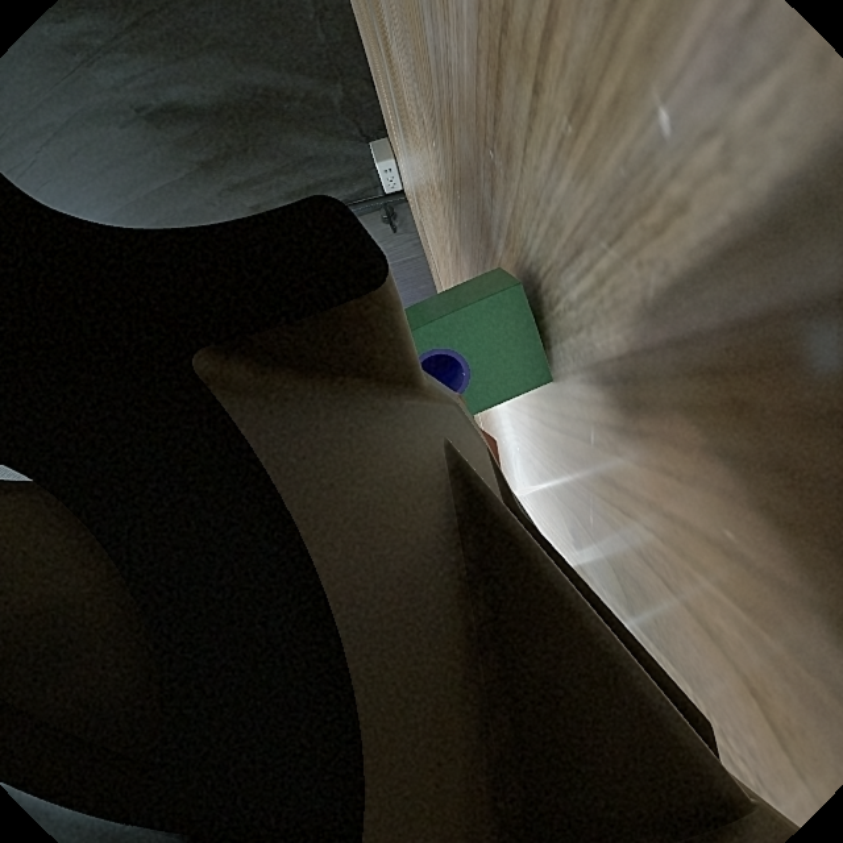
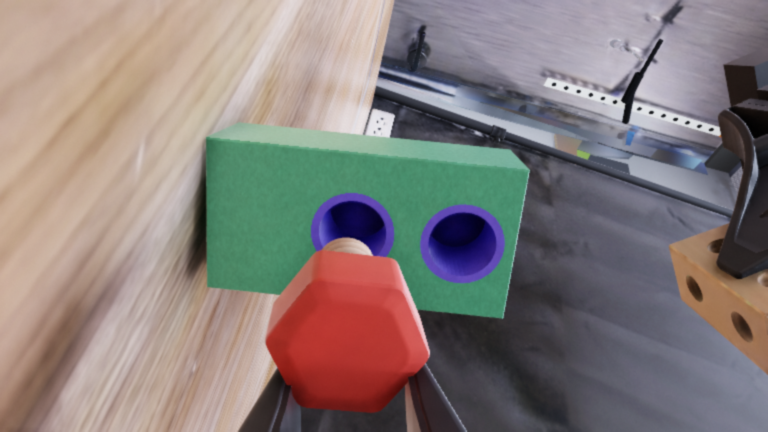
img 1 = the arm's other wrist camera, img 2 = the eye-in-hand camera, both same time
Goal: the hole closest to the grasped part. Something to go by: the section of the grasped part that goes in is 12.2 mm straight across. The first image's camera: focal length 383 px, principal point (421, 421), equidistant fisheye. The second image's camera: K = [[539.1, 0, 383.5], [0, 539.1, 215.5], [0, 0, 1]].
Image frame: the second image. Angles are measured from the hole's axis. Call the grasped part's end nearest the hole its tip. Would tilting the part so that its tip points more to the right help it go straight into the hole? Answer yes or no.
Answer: yes
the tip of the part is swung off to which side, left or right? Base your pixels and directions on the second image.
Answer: left
